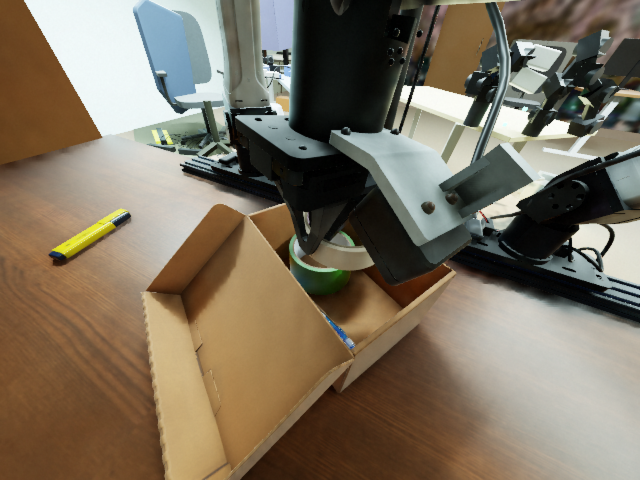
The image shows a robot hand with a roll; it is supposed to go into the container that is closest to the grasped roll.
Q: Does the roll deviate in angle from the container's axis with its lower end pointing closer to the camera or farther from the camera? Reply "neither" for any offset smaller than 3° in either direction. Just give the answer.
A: neither
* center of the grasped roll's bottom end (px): (342, 236)
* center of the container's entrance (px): (340, 241)
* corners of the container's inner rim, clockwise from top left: (248, 216), (335, 189), (451, 272), (350, 351)
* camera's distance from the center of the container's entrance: 23.6 cm
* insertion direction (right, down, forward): [-0.06, 0.73, 0.68]
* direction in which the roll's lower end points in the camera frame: [-0.08, 0.72, 0.69]
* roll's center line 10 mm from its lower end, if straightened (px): (344, 229)
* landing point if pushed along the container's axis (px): (341, 242)
